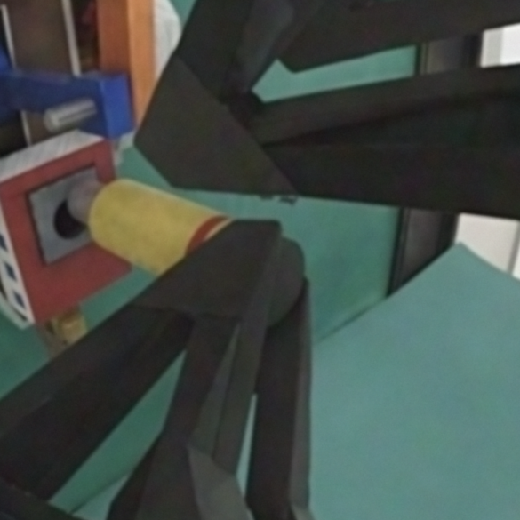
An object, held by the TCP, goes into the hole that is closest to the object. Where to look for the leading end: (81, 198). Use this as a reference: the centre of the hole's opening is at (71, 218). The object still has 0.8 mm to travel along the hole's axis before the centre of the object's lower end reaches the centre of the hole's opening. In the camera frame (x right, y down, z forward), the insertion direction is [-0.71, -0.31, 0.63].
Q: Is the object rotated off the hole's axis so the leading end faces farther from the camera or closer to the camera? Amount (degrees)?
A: 1° farther
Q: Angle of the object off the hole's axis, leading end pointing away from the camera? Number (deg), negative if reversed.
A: 1
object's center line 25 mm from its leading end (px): (126, 218)
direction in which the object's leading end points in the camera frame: [-0.70, -0.30, 0.65]
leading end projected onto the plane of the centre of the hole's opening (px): (80, 197)
